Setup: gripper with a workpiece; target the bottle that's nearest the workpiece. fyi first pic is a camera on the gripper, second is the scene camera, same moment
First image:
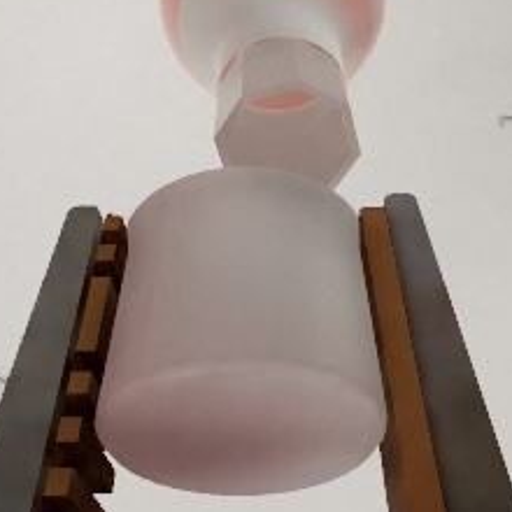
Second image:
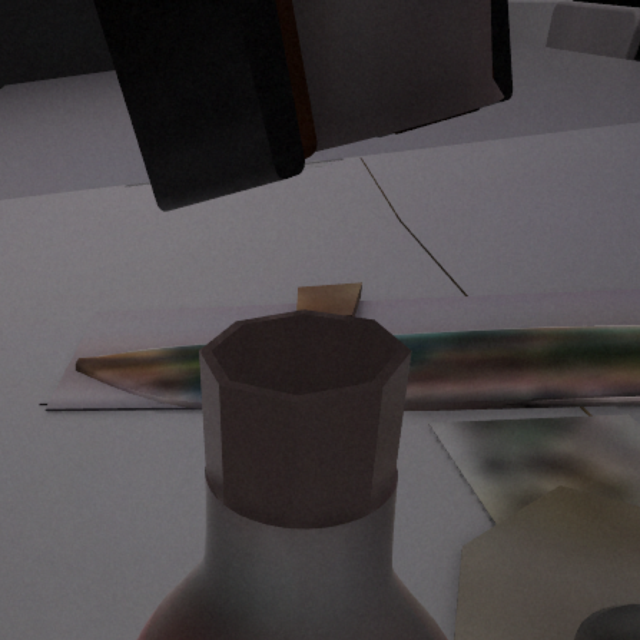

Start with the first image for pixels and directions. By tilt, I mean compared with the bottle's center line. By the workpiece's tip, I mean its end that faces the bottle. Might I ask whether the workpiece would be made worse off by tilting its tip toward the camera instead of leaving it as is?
Yes
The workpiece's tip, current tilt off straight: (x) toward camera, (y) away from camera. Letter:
x
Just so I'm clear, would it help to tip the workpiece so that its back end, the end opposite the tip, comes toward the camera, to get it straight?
Yes
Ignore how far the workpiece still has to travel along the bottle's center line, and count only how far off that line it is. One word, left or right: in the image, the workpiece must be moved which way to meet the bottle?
right
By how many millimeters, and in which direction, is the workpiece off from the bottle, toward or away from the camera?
1.4 mm away from the camera
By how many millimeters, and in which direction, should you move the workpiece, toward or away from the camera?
1.4 mm toward the camera
